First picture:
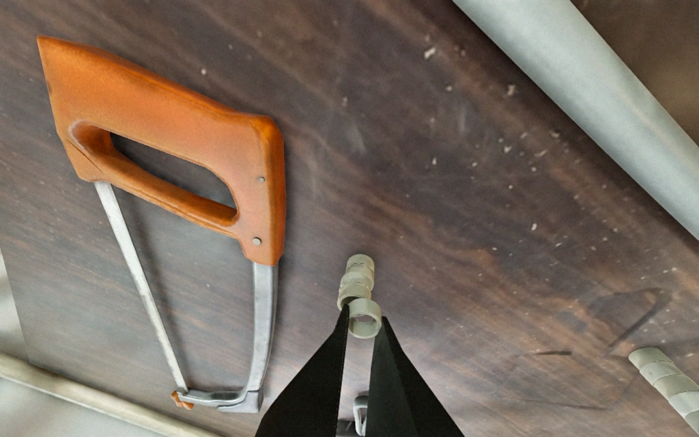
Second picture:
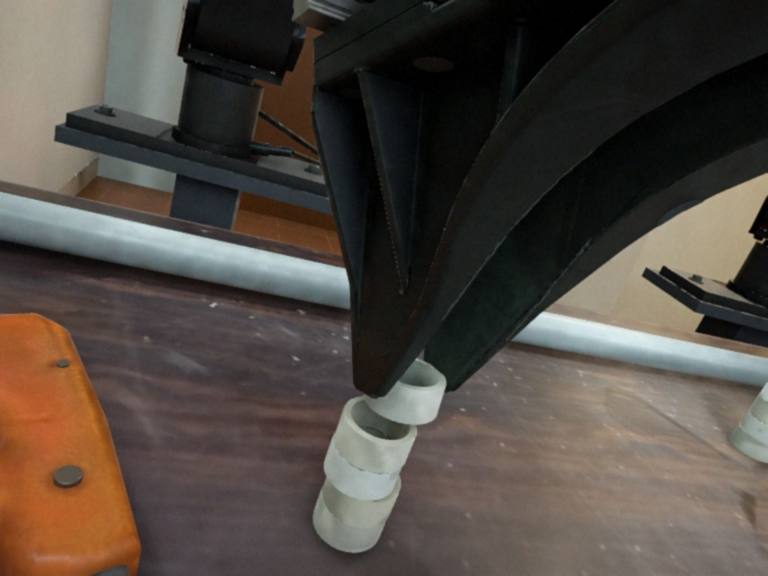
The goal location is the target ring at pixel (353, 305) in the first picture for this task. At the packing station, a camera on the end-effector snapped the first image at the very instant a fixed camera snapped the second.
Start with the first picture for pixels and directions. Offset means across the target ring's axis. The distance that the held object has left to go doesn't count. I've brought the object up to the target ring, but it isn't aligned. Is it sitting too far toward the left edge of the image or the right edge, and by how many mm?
The right edge, 6.3 mm
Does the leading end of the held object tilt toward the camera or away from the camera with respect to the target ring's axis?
Away
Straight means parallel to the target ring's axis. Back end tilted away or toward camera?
toward
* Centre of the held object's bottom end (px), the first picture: (363, 311)
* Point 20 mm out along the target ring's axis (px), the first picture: (350, 335)
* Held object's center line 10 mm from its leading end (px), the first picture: (363, 325)
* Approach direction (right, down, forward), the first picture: [0.11, -0.47, 0.88]
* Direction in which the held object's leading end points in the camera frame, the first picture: [0.09, -0.38, 0.92]
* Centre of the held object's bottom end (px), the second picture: (400, 403)
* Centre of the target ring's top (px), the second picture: (380, 418)
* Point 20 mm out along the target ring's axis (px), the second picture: (403, 357)
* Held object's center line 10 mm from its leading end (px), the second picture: (409, 372)
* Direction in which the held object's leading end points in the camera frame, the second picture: [-0.24, 0.93, 0.28]
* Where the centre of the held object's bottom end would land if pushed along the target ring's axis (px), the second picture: (396, 413)
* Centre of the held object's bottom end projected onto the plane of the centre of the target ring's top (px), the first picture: (363, 307)
